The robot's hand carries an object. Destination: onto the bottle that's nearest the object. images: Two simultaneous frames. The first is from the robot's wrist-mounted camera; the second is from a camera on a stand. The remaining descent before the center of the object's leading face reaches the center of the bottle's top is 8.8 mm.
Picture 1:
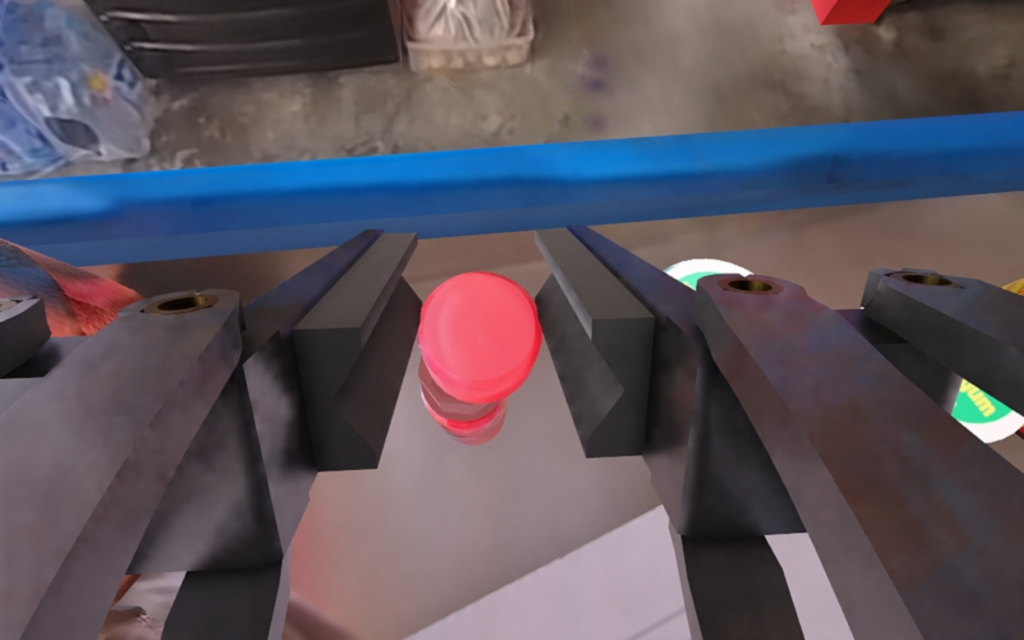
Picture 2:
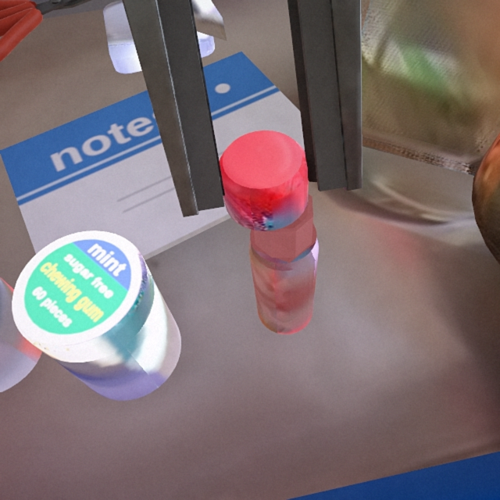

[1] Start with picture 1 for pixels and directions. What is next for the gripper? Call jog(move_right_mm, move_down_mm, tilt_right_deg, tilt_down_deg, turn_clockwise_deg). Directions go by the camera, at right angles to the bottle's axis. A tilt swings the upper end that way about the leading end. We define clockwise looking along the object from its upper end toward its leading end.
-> jog(-5.8, 2.0, -1, 0, 0)
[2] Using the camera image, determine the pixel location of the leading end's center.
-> (480, 348)
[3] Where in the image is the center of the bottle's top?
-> (460, 363)
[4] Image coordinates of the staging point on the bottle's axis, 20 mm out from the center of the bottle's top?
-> (454, 343)
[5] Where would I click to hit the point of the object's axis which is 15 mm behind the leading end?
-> (480, 331)
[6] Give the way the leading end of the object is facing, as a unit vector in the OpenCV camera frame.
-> [-0.05, 0.32, 0.95]
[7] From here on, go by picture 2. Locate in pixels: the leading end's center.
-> (266, 197)
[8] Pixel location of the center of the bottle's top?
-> (282, 207)
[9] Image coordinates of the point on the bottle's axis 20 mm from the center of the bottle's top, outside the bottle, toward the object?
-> (281, 169)
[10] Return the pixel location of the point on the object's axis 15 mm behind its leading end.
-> (263, 167)
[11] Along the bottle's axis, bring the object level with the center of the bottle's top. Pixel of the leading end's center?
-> (267, 213)
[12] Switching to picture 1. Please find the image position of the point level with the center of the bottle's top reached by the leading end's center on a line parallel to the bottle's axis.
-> (481, 356)
